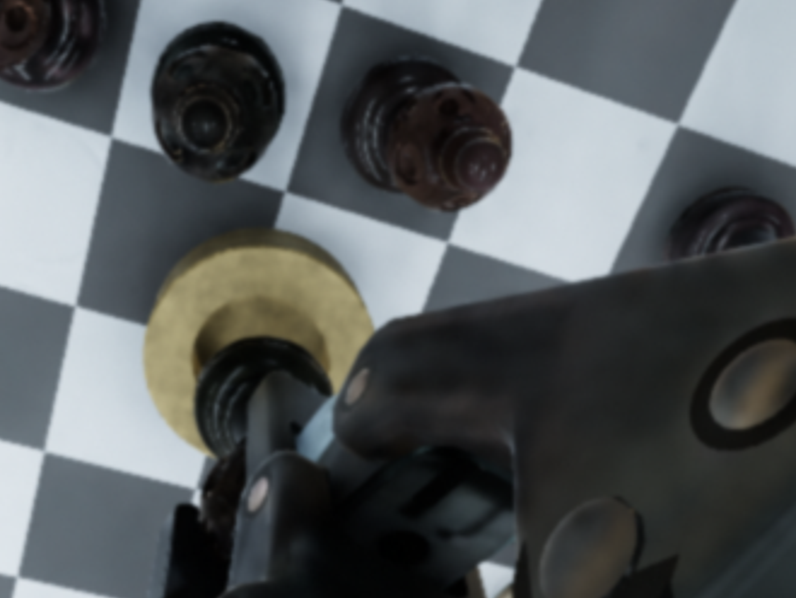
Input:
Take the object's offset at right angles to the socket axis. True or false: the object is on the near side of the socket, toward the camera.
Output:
False

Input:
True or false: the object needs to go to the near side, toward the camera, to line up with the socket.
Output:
True

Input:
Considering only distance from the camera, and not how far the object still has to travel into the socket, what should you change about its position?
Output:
Move it closer to the camera
